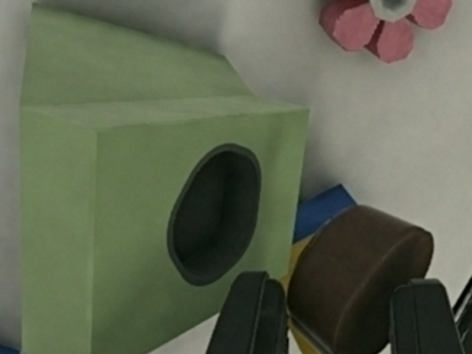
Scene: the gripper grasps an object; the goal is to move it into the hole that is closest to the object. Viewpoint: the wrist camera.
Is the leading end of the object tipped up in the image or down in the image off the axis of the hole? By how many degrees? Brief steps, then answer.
Leading end at [318, 256]
10 mm back along its center line: [360, 284]
If it were straight, that would be at [366, 273]
The difference has a component of 11.8 px down in the image
At about 5.71 px/mm, that's 11.8 / 5.71 = 2.1 mm
Its rear end leans asin(2.1 / 10) = 12° that way, so its leading end points up in the image
Answer: Up, 12 degrees

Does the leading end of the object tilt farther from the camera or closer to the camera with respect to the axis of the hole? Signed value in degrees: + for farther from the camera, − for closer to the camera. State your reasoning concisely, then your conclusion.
If it were straight, the object would be seen about 66° from end-on
It's seen about 62° from end-on
Its rear end leans 66 - 62 = 4° closer to the camera, so its leading end points farther from the camera
Answer: +4

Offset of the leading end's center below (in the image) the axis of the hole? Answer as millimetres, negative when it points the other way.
+1.1

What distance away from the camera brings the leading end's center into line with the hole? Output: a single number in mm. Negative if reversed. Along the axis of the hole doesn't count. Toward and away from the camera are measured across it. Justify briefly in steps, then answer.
Leading end at [318, 256], hole at [220, 215]
Gap along the axis ≈ 26.7 mm
Pushed straight in, it lands at [207, 216]
Its miss has a component of 11.6 px closer to the camera
Scale that way ≈ 2.83 px/mm
Offset = 11.6 / 2.83 = 4.1 mm
Answer: +4.1
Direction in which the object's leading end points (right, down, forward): [-0.74, -0.42, 0.52]
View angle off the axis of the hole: 55 degrees
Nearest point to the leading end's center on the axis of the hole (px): [328, 254]
